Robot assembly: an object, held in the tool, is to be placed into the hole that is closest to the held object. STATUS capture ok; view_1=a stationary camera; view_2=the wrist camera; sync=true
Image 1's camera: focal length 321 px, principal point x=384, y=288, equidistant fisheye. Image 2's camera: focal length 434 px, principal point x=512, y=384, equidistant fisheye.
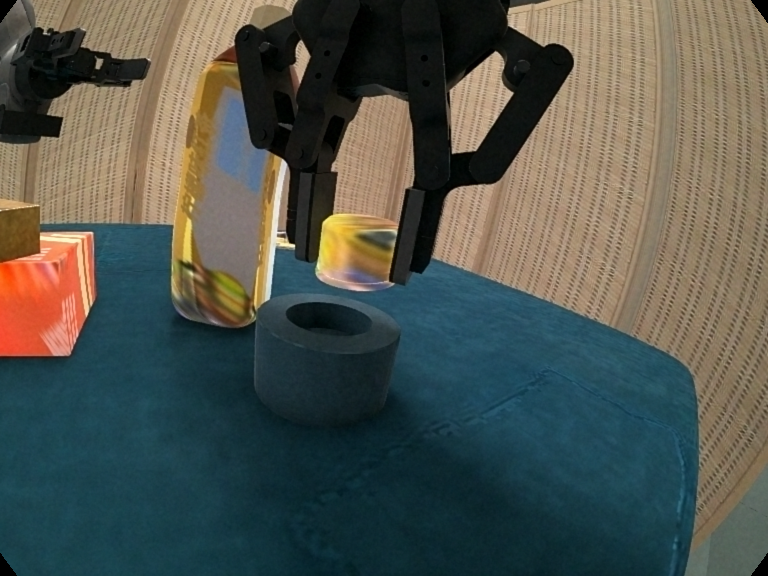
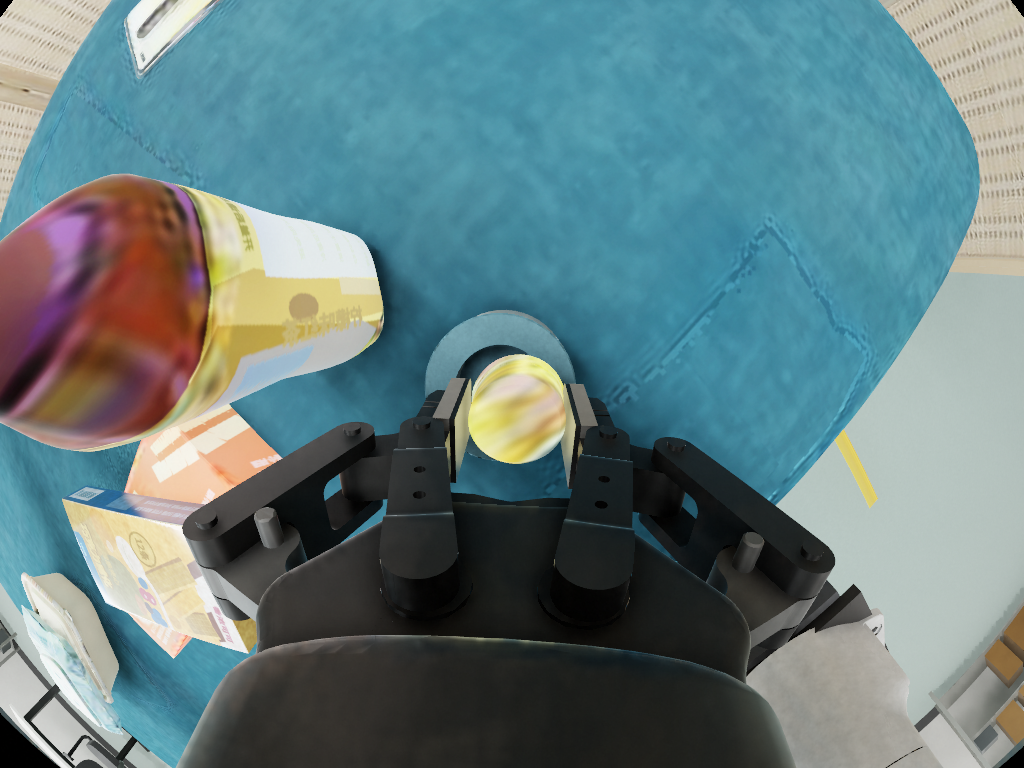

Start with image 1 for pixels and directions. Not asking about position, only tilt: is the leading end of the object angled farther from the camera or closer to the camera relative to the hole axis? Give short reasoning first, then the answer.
If it were straight, the object would be seen about 77° from end-on
It's seen about 68° from end-on
Its rear end leans 77 - 68 = 9° closer to the camera, so its leading end points farther from the camera
Answer: farther
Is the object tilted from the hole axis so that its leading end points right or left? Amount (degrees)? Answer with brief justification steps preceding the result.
Leading end at x=356, y=274
20 mm back along its center line: x=361, y=230
If it were straight, that would be at x=364, y=229
The difference has a component of 2.3 px left
At about 2.4 px/mm, that's 2.3 / 2.4 = 1.0 mm
Its rear end leans asin(1.0 / 20) = 3° that way, so its leading end points right
Answer: right, 3 deg
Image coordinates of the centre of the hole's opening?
x=329, y=317
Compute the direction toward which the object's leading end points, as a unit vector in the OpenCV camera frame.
[-0.15, 0.90, 0.40]
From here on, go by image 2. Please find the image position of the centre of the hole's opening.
x=499, y=390
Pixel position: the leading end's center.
x=517, y=397
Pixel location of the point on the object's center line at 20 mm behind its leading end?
x=516, y=420
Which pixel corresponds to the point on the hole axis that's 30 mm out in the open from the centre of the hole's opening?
x=494, y=408
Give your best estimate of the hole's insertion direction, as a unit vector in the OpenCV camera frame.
[0.03, -0.21, 0.98]
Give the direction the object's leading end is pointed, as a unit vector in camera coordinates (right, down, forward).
[0.04, -0.36, 0.93]
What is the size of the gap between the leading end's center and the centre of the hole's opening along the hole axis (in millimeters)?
21.4 mm
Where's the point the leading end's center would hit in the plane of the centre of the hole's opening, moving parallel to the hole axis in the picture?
x=518, y=385
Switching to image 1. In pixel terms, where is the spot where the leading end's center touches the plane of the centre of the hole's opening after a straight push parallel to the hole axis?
x=348, y=320
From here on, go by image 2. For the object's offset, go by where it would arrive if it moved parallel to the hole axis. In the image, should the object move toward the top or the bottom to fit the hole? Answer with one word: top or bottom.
bottom
